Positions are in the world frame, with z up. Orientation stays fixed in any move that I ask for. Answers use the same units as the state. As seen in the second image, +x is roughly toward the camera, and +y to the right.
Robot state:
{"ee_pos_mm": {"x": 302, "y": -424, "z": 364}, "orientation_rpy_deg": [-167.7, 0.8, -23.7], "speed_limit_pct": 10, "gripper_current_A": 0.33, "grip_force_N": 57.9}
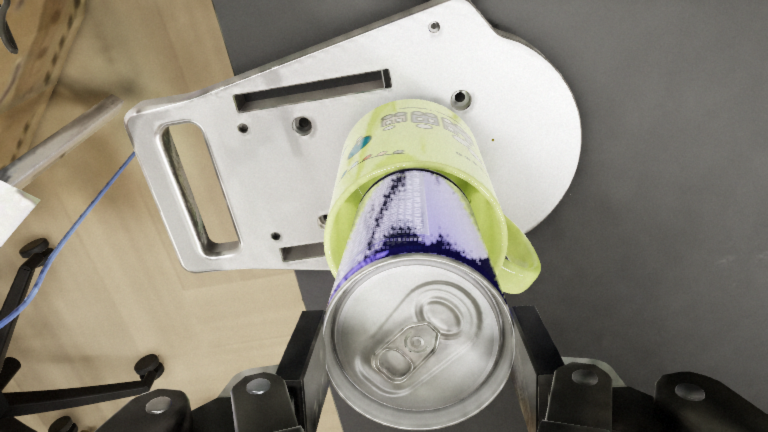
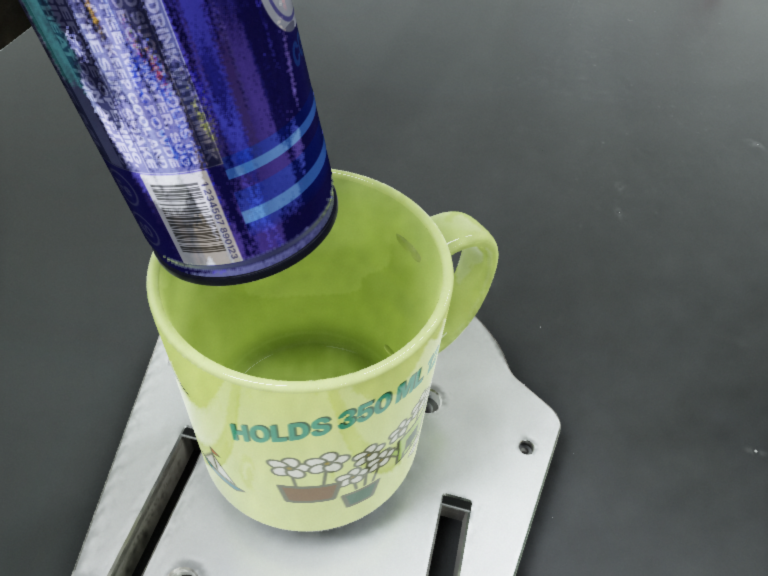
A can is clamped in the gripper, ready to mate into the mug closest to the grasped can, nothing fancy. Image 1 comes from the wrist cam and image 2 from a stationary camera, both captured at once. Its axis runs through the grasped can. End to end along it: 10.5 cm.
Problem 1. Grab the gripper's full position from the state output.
{"x": 302, "y": -424, "z": 364}
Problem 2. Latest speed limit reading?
10%
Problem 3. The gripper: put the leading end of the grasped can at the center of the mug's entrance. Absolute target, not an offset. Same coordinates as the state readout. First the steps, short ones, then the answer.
Now at {"x": 302, "y": -424, "z": 364}
Move by {"x": 7, "y": 16, "z": -10}
x: 302 + 7 = 309
y: -424 + 16 = -408
z: 364 - 10 = 354
Answer: {"x": 309, "y": -408, "z": 354}
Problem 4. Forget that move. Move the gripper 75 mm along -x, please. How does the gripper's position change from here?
{"x": -75, "y": 0, "z": 0}
